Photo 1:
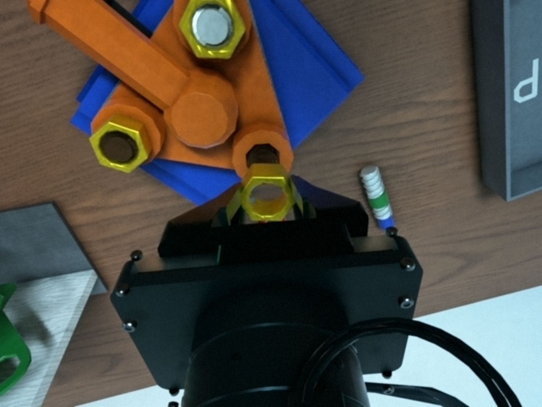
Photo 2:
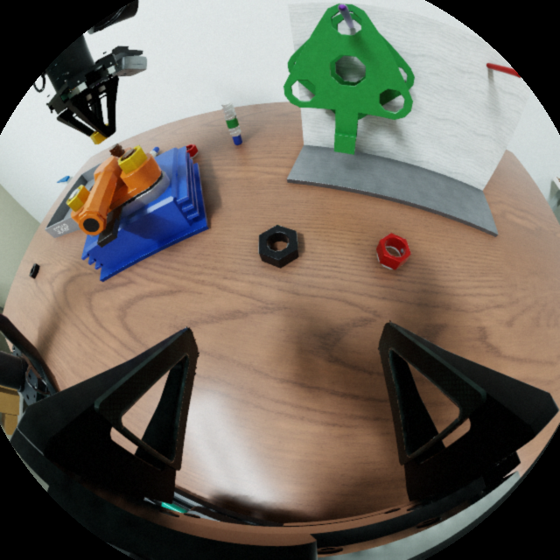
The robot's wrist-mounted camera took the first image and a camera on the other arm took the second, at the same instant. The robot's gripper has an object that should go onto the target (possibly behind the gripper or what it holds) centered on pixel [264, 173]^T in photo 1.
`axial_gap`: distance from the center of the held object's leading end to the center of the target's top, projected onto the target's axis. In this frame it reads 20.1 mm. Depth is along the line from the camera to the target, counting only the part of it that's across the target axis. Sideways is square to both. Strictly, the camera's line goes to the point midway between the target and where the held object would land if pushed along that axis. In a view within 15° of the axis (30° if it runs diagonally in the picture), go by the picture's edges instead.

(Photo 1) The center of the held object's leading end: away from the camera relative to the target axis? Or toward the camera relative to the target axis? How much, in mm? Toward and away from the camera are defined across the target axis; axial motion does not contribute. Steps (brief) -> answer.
Photo 1: leading end at x=266, y=185, target at x=264, y=173
Photo 2: leading end at x=104, y=137, target at x=113, y=146
Let g be the gap along the axis, d the offset away from photo 1's camera, and s the offset to the right in photo 1
s ≈ 0.5 mm
In photo 1 it looks 7.1 mm out along the axis: 0.49 g + 0.87 d = 7.1
In photo 2 it looks 19.5 mm out along the axis: 0.98 g + 0.08 d + 0.17 s = 19.5
Solving: g = 20.1 mm, d = -3.1 mm
So: 3.1 mm toward
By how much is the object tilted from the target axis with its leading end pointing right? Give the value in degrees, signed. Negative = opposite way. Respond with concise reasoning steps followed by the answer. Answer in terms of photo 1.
Leading end at x=266, y=185
10 mm back along its center line: x=267, y=194
If it were straight, that would be at x=268, y=194
The difference has a component of 1.1 px left
At about 1.73 px/mm, that's 1.1 / 1.73 = 0.6 mm
Its back end leans asin(0.6 / 10) = 3° that way, so its leading end points right
So: 3
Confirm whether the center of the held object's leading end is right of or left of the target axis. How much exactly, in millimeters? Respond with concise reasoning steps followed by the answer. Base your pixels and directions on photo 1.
Leading end at x=266, y=185, target at x=264, y=173
Gap along the axis ≈ 20.1 mm
Pushed straight on, it lands at x=264, y=169
Its miss has a component of 0.8 px right
Scale that way ≈ 1.53 px/mm
Offset = 0.8 / 1.53 = 0.5 mm
So: 0.5 mm right
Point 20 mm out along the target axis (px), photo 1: x=266, y=189
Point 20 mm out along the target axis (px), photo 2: x=106, y=136
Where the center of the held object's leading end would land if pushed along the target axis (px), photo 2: x=111, y=148
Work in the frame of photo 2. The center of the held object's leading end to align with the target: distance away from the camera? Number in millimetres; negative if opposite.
1.0
